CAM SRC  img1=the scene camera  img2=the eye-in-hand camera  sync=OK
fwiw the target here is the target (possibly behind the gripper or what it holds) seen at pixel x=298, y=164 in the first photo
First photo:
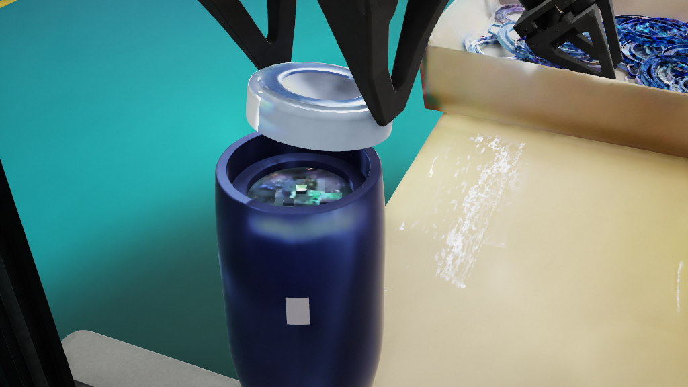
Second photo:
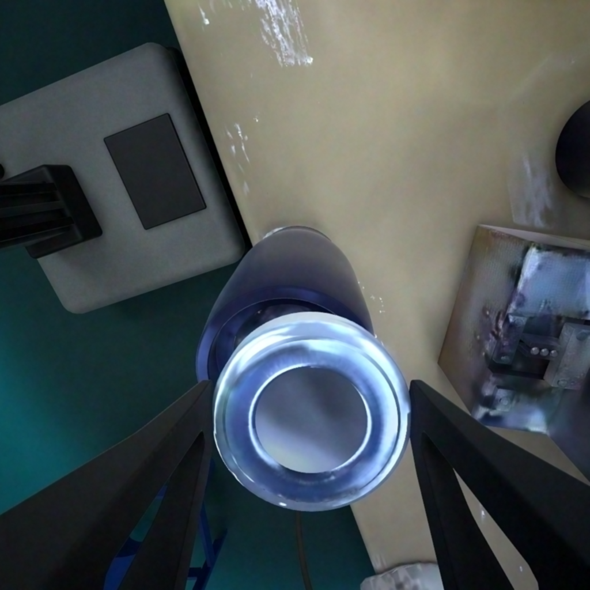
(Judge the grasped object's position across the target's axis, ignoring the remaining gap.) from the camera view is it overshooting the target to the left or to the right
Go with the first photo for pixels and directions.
to the right
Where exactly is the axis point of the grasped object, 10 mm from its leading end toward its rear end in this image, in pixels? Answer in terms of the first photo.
(321, 96)
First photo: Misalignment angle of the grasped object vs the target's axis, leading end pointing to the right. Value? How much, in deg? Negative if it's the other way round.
-7
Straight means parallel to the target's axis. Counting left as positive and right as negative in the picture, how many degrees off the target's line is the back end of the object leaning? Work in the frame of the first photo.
-7°
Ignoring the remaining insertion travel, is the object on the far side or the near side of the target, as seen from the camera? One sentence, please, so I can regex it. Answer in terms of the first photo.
It is on the near side.
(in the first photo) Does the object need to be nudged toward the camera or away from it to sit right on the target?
Away from it
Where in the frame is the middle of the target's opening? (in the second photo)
(286, 373)
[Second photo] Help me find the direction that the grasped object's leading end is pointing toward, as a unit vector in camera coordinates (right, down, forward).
[0.02, -0.14, 0.99]
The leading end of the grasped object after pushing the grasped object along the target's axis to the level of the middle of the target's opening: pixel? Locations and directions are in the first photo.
(320, 168)
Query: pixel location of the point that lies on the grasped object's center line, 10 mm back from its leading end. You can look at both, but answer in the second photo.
(310, 414)
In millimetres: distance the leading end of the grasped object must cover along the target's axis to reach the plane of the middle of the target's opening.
24.1 mm
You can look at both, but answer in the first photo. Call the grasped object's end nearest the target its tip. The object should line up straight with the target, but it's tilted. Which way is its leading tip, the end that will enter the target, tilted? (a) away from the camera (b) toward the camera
b
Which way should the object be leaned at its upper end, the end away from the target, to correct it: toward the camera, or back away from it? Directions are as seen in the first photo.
Toward the camera
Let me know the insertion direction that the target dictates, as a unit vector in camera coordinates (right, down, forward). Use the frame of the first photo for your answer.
[0.00, 0.81, 0.58]
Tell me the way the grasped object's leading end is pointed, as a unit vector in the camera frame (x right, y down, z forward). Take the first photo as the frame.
[-0.12, 0.87, 0.47]
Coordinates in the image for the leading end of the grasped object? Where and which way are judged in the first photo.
(319, 119)
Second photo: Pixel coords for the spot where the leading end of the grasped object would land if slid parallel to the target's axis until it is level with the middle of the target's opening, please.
(310, 365)
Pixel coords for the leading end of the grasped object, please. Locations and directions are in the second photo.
(310, 400)
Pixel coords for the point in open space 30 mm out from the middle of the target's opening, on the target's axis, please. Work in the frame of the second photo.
(280, 420)
